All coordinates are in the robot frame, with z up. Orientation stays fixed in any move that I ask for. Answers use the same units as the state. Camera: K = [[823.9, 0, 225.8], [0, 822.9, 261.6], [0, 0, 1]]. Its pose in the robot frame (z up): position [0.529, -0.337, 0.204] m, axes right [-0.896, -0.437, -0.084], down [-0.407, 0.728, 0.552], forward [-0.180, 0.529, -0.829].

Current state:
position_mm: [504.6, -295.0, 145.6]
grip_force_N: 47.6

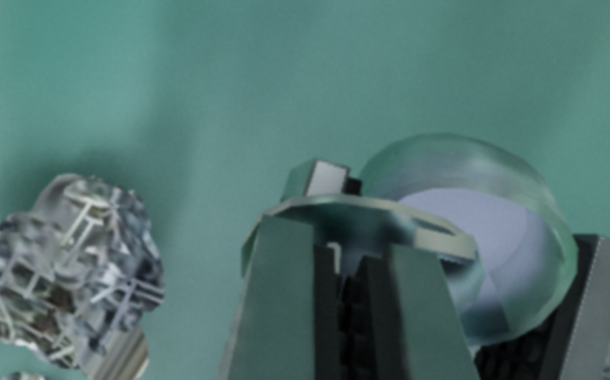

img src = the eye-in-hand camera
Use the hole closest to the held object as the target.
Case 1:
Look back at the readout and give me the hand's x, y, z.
[504.6, -295.0, 145.6]
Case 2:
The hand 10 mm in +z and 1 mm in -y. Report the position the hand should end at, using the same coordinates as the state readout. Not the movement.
[504.6, -296.0, 155.6]
